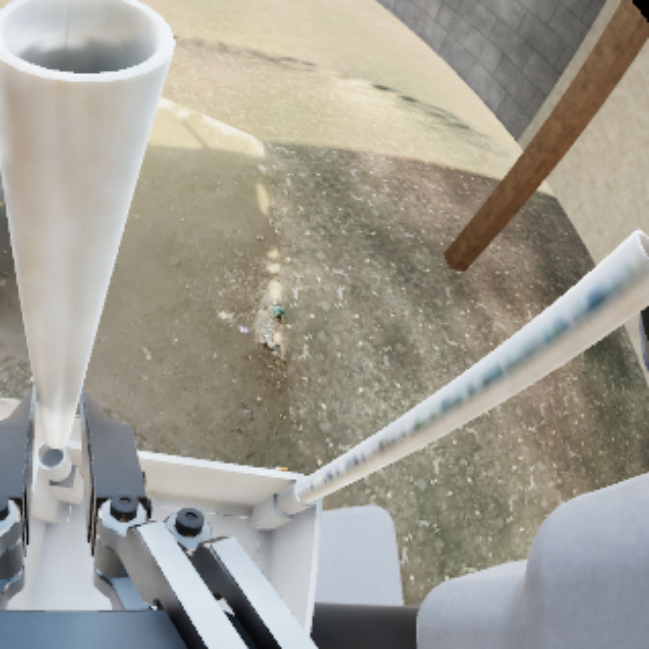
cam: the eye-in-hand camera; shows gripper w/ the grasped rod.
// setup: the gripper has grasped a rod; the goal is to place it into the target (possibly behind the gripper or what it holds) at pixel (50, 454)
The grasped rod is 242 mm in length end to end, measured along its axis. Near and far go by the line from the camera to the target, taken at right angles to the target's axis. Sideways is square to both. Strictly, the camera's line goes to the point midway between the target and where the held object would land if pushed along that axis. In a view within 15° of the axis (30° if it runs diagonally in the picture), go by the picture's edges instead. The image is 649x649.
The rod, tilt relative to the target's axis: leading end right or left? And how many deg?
left, 2°
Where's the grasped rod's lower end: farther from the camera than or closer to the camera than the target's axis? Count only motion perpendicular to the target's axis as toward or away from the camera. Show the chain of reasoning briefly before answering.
Leading end at [56, 436], target at [50, 454]
Gap along the axis ≈ 9.2 mm
Pushed straight in, it lands at [58, 441]
Its miss has a component of 9.1 px farther from the camera
Scale that way ≈ 1.65 px/mm
Offset = 9.1 / 1.65 = 5.5 mm
So: farther
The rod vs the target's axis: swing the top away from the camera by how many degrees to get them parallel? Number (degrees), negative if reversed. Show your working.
Leading end at [56, 436]
50 mm back along its center line: [56, 422]
If it were straight, that would be at [43, 403]
The difference has a component of 21.7 px closer to the camera
At about 2.02 px/mm, that's 21.7 / 2.02 = 10.7 mm
Its top leans asin(10.7 / 50) = 12° that way, so its leading end points farther from the camera
So: 12
